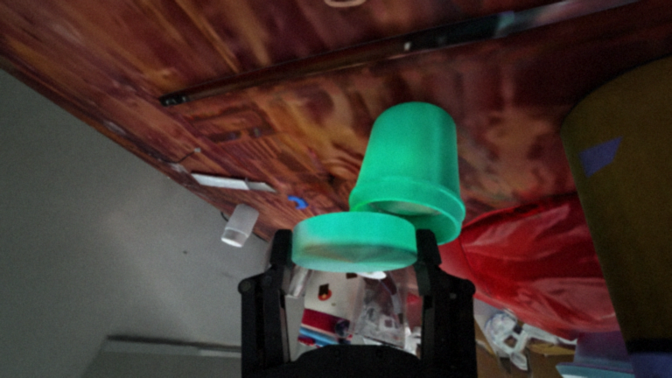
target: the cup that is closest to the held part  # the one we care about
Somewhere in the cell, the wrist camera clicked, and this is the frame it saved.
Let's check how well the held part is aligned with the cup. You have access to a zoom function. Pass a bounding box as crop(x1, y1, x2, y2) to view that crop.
crop(220, 0, 550, 330)
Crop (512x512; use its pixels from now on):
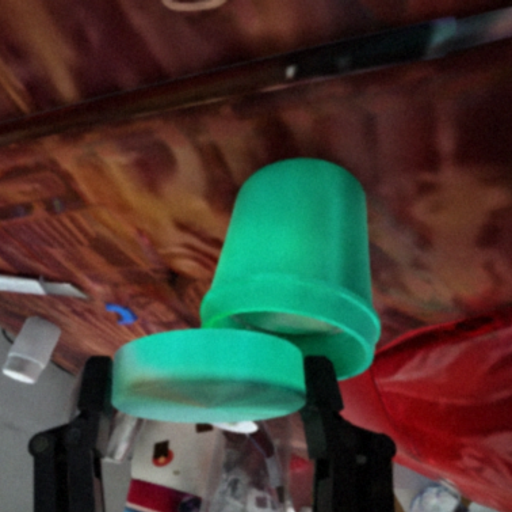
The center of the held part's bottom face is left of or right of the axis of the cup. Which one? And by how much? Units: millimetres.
left, 25 mm
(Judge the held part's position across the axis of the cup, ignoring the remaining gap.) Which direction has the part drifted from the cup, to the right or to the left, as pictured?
It has drifted to the left.
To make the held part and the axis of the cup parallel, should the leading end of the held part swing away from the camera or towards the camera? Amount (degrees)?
away, 4 deg
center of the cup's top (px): (280, 351)
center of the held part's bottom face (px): (206, 364)
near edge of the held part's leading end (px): (204, 328)
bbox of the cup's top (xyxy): [200, 307, 373, 383]
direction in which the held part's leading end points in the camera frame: [0.01, -0.88, 0.47]
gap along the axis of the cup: 11 mm
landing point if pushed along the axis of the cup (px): (212, 337)
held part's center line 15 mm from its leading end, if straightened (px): (197, 405)
